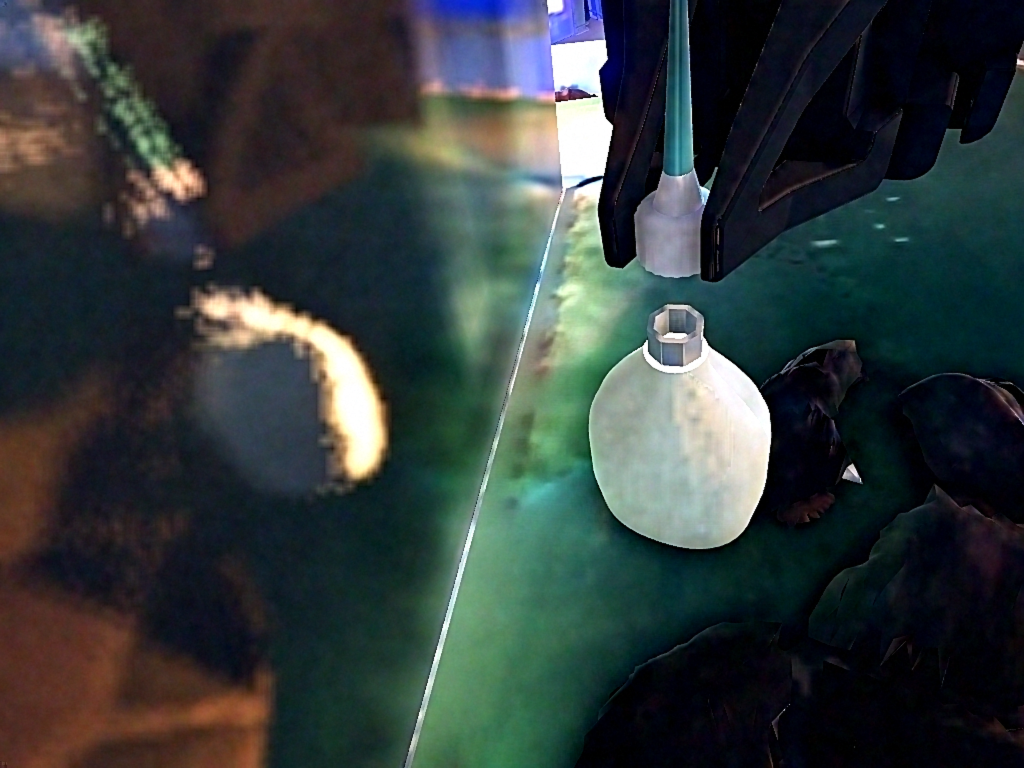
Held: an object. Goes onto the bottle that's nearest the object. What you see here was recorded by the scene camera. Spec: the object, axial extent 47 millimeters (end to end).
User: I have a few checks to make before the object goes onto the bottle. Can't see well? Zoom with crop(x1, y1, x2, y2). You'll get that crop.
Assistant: crop(490, 0, 940, 450)
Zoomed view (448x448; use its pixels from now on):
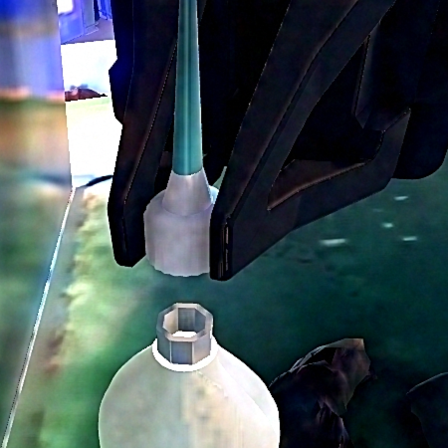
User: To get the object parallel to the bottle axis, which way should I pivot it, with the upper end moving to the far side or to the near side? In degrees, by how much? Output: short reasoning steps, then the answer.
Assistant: If it were straight, the object would be seen about 51° from end-on
It's seen about 51° from end-on
Its upper end leans 51 - 51 = 0°
Final answer: 0°
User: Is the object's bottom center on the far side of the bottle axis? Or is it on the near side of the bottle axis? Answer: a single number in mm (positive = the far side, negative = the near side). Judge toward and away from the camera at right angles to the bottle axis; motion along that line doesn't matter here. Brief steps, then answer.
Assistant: Bottom at (187, 250), bottle at (184, 321)
Gap along the axis ≈ 17.4 mm
Pushed straight on, it lands at (187, 313)
Its miss has a component of 8.3 px to the far side
Scale that way ≈ 3.23 px/mm
Offset = 8.3 / 3.23 = 2.6 mm
Final answer: 2.6
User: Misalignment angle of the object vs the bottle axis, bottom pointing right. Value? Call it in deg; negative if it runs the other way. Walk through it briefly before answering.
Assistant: Bottom at (187, 250)
30 mm back along its center line: (187, 103)
If it were straight, that would be at (186, 103)
The difference has a component of 1.4 px right
At about 6.45 px/mm, that's 1.4 / 6.45 = 0.2 mm
Its upper end leans asin(0.2 / 30) = 0° that way
Final answer: 0
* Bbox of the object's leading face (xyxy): [145, 225, 230, 278]
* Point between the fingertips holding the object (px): (166, 247)
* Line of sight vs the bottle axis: 45°
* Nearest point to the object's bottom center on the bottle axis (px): (183, 259)
